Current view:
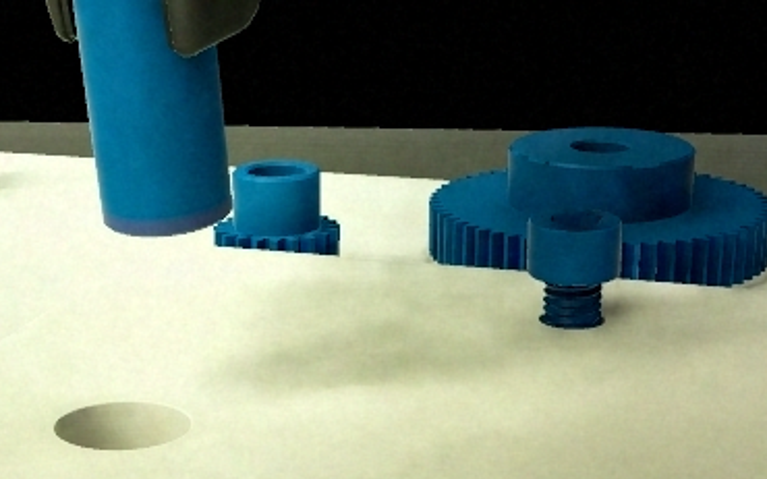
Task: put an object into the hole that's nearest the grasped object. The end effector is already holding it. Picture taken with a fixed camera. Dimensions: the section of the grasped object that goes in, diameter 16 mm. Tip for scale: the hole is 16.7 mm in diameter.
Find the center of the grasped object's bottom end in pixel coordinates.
[168, 216]

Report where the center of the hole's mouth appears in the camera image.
[123, 423]

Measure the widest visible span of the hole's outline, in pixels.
136

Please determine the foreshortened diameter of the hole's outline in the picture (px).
48

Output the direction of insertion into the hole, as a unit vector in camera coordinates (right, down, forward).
[0.03, 0.94, 0.35]

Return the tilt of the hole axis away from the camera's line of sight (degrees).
69

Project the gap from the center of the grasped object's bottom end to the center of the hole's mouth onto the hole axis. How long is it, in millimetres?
24.3 mm

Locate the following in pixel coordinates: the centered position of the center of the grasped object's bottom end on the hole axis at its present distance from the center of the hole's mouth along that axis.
[114, 232]

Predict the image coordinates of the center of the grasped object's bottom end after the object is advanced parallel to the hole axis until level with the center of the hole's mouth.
[174, 402]

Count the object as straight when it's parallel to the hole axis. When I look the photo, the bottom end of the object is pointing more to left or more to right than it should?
right

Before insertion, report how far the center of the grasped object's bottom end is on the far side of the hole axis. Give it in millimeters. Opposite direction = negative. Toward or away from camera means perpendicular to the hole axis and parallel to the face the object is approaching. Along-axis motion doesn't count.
+6.8

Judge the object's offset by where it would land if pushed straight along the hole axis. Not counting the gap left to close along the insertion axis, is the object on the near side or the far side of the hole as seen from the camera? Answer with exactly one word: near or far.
far

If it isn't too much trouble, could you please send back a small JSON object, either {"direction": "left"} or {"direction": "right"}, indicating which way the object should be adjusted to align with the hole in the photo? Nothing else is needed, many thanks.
{"direction": "left"}

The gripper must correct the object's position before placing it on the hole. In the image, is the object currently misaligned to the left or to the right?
To the right

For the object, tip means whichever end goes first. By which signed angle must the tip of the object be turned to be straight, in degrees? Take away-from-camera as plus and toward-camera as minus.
-4°

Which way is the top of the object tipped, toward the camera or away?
toward
